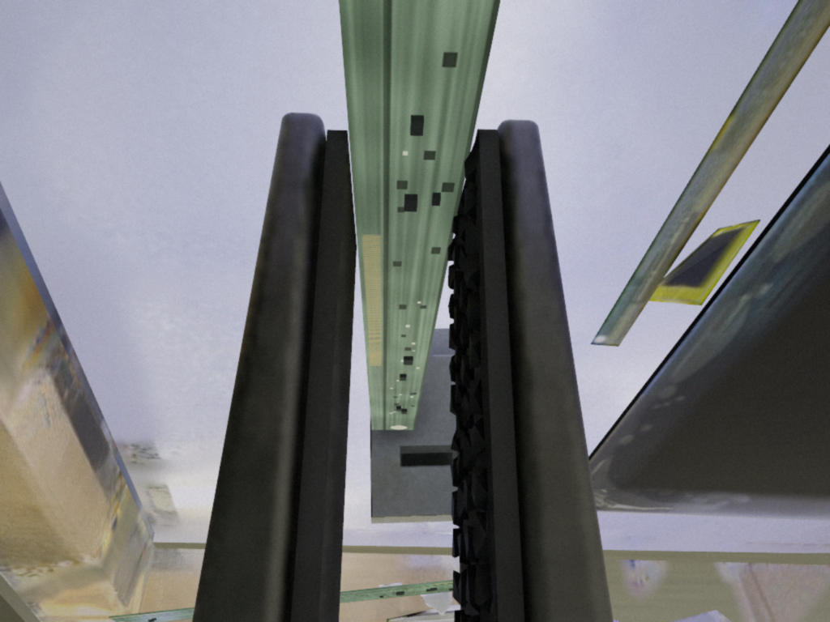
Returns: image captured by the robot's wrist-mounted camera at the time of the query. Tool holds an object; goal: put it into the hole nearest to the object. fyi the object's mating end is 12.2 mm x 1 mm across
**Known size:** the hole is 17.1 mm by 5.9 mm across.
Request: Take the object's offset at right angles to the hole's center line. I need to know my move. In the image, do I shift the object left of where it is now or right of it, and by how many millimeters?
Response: Right of it, 11 mm
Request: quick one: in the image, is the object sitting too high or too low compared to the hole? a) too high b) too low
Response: a
